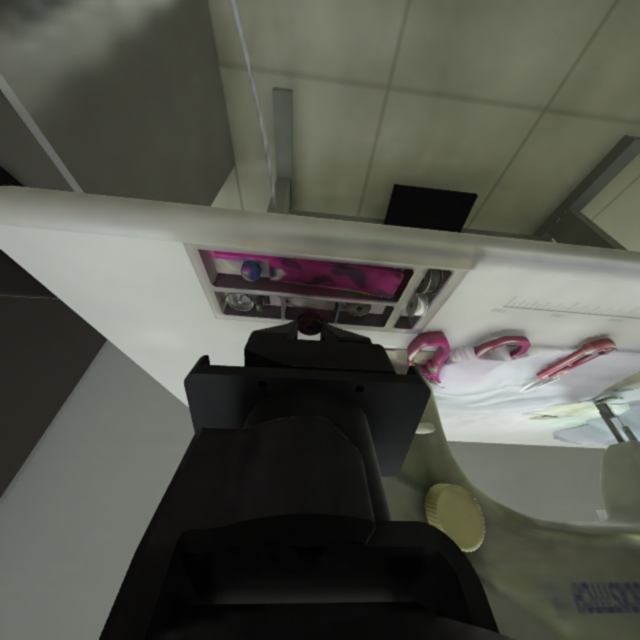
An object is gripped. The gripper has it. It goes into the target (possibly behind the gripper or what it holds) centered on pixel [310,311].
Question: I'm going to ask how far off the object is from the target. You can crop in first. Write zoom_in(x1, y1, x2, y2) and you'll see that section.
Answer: zoom_in(260, 270, 360, 370)
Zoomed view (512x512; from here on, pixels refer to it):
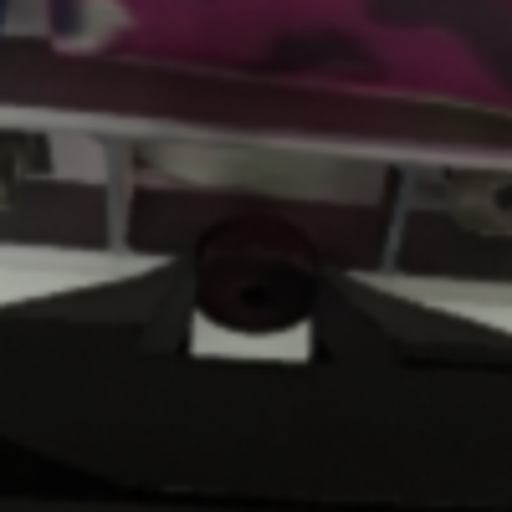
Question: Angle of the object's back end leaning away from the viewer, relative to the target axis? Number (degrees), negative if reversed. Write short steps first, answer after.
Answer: If it were straight, the object would be seen about 53° from end-on
It's seen about 47° from end-on
Its back end leans 53 - 47 = 6° toward the viewer, so its leading end points away from the viewer
Answer: -6
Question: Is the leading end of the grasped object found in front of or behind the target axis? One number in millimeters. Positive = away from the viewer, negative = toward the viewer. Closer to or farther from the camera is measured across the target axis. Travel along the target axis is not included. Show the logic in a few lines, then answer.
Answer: Leading end at (257,256), target at (257,210)
Gap along the axis ≈ 3.6 mm
Pushed straight in, it lands at (258,239)
Its miss has a component of 29.2 px away from the viewer
Scale that way ≈ 3.78 px/mm
Offset = 29.2 / 3.78 = 7.7 mm
Answer: +7.7
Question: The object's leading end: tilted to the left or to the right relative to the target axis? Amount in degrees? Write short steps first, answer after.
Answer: Leading end at (257,256)
10 mm back along its center line: (254,302)
If it were straight, that would be at (254,307)
The difference has a component of 0.3 px to the right
At about 6.29 px/mm, that's 0.3 / 6.29 = 0.0 mm
Its back end leans asin(0.0 / 10) = 0° that way
Answer: 0 deg
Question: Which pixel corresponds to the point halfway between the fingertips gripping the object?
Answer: (253,297)
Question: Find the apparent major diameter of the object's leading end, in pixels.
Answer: 125
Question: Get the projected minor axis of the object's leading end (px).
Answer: 85
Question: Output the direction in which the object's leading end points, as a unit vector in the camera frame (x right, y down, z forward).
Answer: [0.01, -0.73, 0.68]
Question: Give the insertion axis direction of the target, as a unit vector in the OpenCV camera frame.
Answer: [0.03, -0.80, 0.60]
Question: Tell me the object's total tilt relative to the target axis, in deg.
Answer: 6
